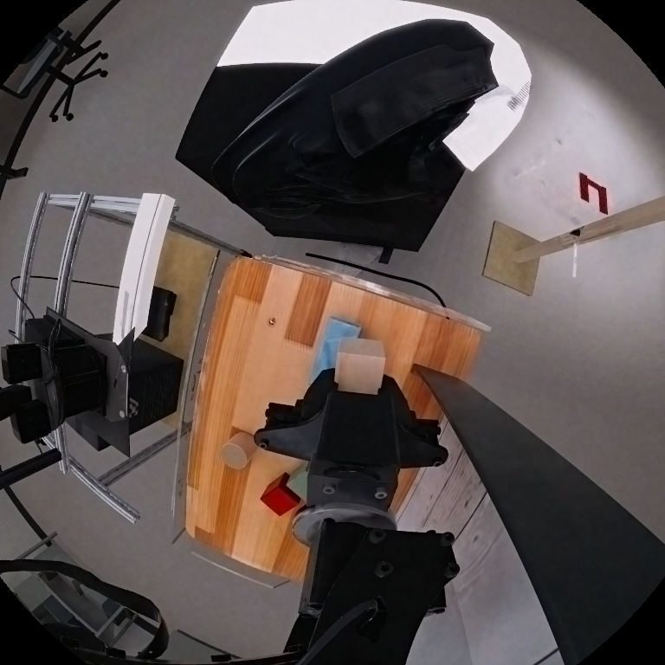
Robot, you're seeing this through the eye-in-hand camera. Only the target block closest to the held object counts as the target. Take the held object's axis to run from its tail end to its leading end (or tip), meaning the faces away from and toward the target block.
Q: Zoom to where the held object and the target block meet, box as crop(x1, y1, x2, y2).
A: crop(270, 300, 430, 460)
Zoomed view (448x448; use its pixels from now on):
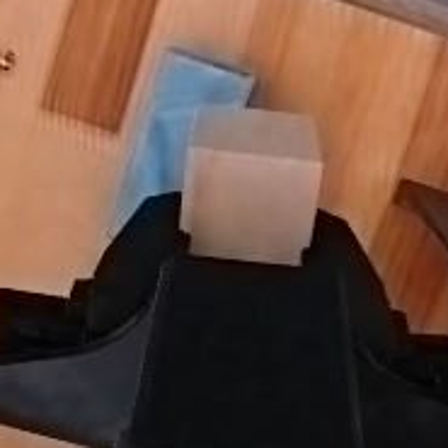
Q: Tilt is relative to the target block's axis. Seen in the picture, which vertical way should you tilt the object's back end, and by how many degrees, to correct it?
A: Up, 15°
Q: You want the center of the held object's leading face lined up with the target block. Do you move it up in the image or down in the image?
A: up
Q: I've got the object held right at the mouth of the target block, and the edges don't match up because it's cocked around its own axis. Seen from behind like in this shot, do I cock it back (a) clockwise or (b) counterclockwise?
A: a
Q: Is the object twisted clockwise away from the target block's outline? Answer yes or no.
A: No
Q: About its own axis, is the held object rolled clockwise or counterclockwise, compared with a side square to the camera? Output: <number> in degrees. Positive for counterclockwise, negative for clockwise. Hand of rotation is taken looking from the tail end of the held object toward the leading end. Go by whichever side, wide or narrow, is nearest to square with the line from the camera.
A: -4
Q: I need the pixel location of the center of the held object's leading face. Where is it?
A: [242, 218]
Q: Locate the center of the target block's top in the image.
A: [180, 160]
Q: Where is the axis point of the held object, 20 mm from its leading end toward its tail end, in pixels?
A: [239, 258]
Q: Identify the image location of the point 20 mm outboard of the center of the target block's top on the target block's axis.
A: [171, 171]
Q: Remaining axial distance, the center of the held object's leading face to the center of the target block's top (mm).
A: Hard to tell when looking along the axis: roughly 15 to 39 mm. A look from the side would settle it.
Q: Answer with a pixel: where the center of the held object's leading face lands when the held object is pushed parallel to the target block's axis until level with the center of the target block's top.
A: [246, 196]
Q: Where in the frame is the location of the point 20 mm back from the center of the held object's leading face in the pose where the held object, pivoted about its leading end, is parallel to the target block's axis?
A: [238, 237]
